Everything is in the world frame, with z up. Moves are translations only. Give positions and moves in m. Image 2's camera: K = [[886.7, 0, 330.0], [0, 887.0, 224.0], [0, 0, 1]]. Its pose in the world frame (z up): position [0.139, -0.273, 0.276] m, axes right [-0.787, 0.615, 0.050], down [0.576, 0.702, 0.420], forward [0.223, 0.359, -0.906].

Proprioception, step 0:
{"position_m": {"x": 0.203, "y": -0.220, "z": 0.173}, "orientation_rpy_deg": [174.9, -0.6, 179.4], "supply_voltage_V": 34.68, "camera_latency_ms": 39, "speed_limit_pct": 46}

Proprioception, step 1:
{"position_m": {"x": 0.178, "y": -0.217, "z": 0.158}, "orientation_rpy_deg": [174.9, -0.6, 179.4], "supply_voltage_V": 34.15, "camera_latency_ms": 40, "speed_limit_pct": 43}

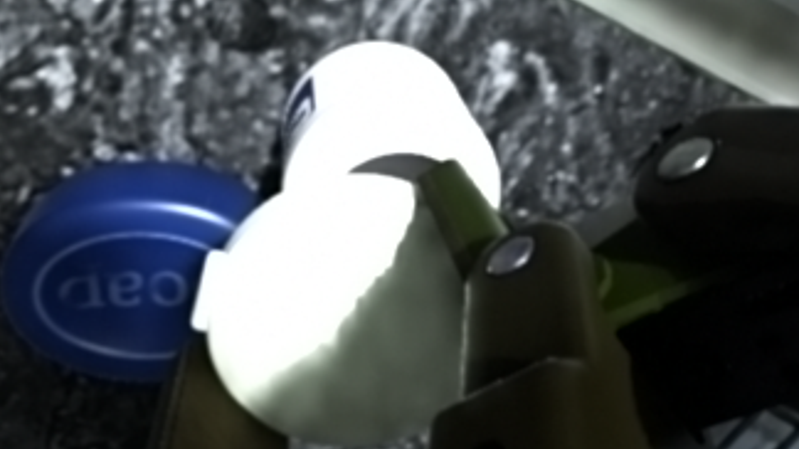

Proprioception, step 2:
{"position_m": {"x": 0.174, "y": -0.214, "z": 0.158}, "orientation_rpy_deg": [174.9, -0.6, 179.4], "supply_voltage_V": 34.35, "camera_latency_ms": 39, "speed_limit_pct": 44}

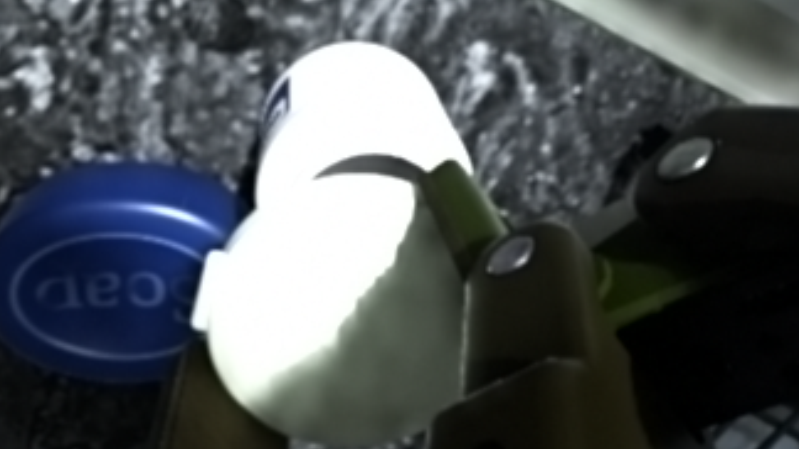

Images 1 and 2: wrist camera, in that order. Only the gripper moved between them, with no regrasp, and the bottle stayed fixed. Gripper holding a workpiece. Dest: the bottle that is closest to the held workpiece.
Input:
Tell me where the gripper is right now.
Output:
{"x": 0.174, "y": -0.214, "z": 0.158}

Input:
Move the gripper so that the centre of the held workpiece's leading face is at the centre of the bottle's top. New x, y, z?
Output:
{"x": 0.174, "y": -0.202, "z": 0.111}

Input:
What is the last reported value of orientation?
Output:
[174.9, -0.6, 179.4]
